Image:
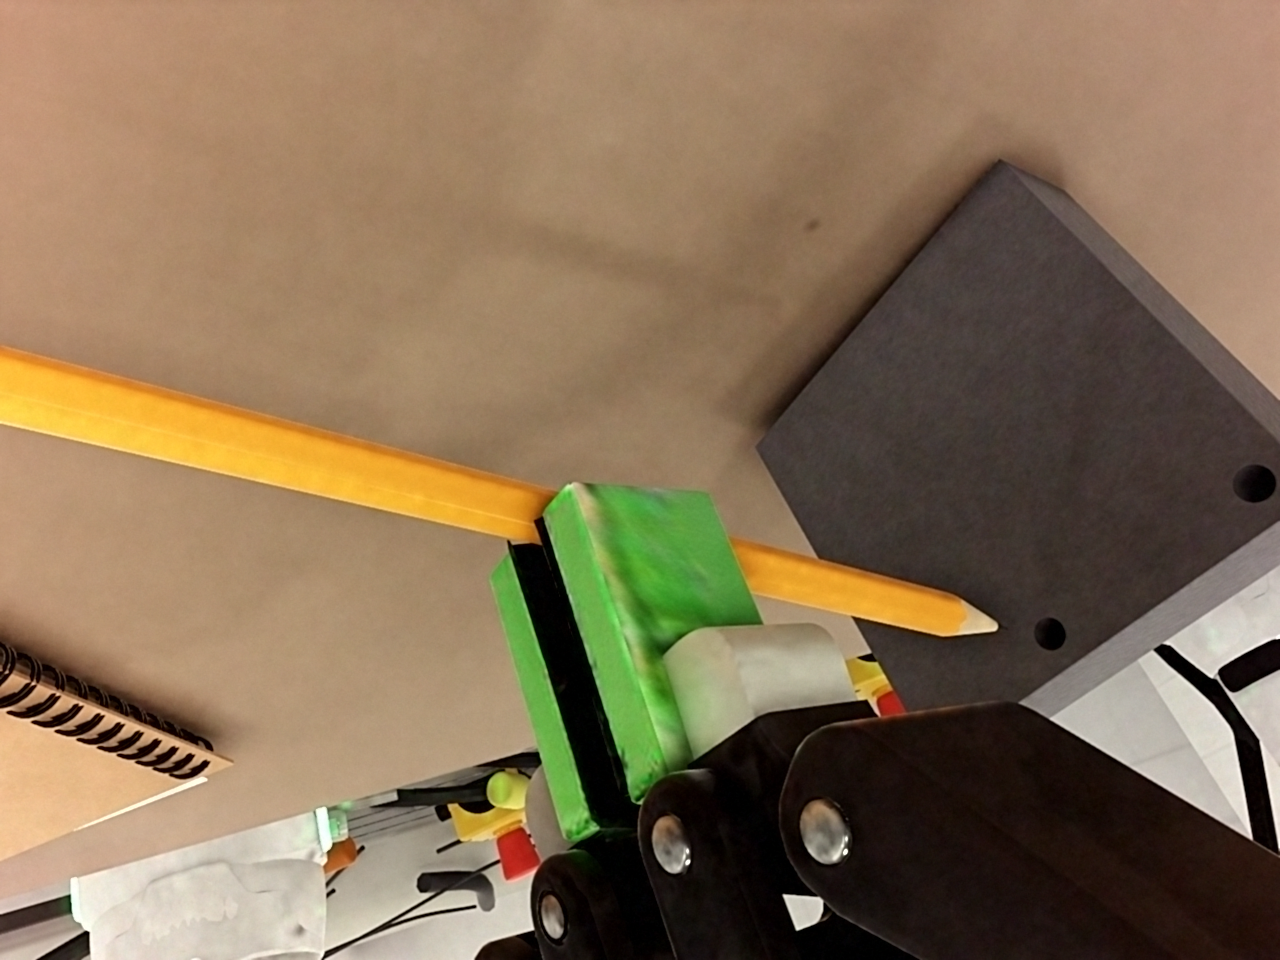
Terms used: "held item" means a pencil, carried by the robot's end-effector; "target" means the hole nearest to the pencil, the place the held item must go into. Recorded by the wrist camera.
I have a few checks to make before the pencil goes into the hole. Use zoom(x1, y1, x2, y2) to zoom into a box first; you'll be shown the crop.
zoom(890, 500, 1150, 760)
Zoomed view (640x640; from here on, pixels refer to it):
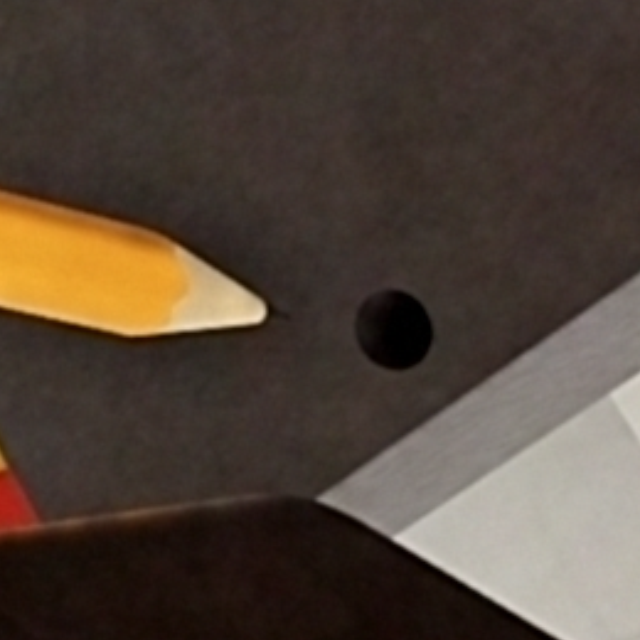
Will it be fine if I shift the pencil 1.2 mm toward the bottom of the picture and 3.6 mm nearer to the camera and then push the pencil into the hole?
Not yet. Tilt the pencil's rear end 11 deg toward the bottom of the picture and 5 deg nearer to the camera, pivoting on its leading end. Then make that move, and push it straight in.
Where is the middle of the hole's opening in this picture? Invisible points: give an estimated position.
(393, 329)
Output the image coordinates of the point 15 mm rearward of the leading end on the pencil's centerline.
(151, 285)
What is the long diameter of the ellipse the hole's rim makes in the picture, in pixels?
84
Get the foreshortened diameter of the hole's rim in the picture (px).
75
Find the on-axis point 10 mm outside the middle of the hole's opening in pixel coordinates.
(318, 334)
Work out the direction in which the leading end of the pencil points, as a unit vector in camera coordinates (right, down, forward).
[0.84, 0.24, 0.49]
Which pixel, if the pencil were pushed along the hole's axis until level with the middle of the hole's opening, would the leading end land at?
(344, 315)
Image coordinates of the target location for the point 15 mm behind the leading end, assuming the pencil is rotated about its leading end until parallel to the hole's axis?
(170, 326)
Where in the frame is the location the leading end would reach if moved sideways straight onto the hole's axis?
(339, 333)
